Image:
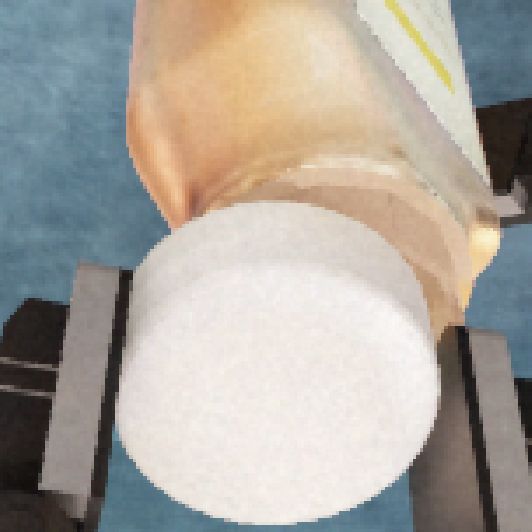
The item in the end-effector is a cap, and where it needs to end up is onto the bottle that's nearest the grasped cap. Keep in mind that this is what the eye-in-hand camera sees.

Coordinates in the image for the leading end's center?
[273, 333]
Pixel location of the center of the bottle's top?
[334, 332]
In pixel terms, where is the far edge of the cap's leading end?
[282, 451]
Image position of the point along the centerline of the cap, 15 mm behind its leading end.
[278, 405]
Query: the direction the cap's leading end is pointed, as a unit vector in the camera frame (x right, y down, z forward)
[-0.07, -0.56, 0.82]
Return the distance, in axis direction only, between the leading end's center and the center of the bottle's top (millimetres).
5 mm
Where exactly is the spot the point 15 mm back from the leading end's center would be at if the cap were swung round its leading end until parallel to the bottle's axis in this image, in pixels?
[276, 418]
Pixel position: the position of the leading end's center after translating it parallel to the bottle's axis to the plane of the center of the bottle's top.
[272, 307]
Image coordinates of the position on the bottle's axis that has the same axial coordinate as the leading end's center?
[336, 357]
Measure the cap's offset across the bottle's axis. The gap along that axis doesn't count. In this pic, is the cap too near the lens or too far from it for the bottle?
Too near
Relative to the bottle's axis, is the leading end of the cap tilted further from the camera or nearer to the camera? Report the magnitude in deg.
Further, 8 degrees
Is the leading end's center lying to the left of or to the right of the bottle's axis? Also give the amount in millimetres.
Left, 8 mm
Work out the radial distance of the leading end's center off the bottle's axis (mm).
10 mm
